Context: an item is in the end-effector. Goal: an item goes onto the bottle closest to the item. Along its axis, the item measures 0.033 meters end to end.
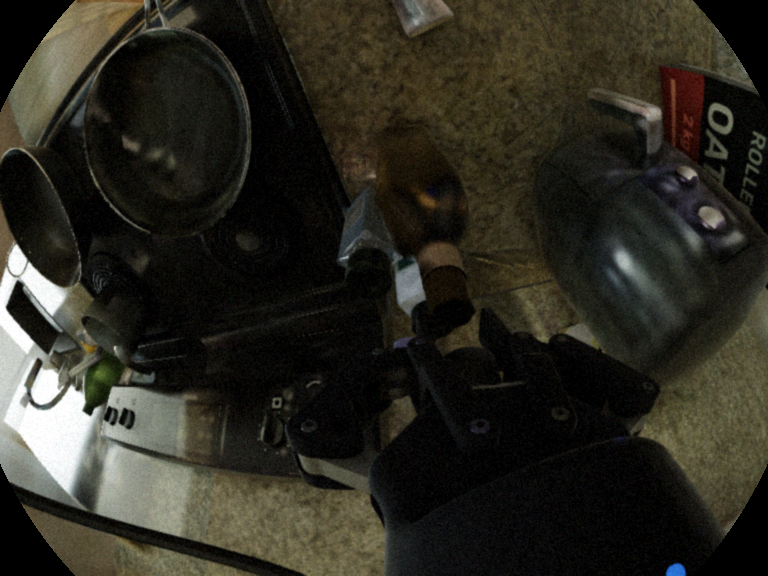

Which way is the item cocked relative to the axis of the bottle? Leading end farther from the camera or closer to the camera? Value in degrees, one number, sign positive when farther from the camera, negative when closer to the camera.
6
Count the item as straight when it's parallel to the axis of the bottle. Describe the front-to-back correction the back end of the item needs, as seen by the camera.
Leaning away from the camera
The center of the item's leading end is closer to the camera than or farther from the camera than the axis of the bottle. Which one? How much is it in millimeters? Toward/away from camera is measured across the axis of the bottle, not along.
10.3 mm farther
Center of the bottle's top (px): (452, 314)
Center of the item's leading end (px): (465, 365)
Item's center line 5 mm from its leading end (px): (466, 372)
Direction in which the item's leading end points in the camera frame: [0.02, -0.60, 0.80]
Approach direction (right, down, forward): [-0.02, -0.68, 0.73]
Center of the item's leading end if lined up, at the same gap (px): (462, 354)
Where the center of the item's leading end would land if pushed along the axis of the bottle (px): (456, 326)
